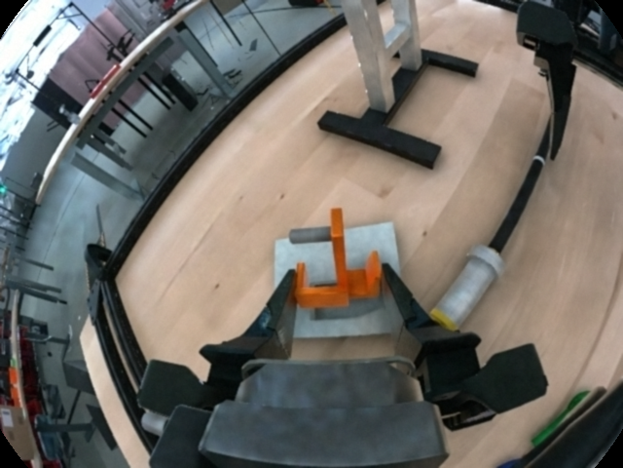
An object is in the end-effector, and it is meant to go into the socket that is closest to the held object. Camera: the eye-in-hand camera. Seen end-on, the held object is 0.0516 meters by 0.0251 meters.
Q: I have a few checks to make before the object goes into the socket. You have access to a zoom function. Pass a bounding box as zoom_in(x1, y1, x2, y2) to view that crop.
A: zoom_in(250, 200, 400, 350)
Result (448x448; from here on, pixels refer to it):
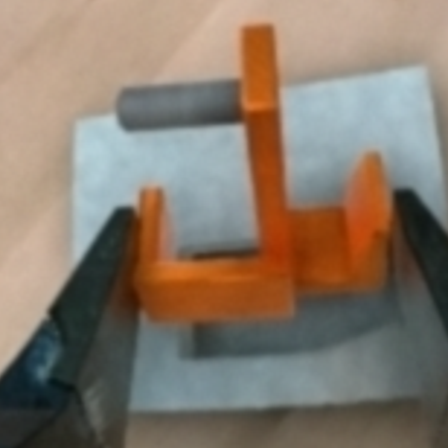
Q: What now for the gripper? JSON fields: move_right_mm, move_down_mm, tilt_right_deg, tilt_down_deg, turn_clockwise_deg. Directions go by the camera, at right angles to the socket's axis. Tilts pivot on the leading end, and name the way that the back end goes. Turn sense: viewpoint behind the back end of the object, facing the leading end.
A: {"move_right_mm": 3.0, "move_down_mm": 4.5, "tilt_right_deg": -10, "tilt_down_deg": 22, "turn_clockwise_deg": 2}
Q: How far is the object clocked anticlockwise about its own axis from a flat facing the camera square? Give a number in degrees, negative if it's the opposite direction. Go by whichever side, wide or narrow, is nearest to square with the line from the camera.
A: -4
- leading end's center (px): (265, 269)
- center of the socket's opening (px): (288, 293)
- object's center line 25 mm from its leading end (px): (257, 204)
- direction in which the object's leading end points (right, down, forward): [0.14, 0.69, 0.71]
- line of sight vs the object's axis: 31°
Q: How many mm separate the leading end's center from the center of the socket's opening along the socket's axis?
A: Can't tell exactly when looking along the axis: about 0 to 18 mm. A side view would settle it.
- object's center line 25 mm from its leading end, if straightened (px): (234, 250)
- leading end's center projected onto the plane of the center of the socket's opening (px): (275, 275)
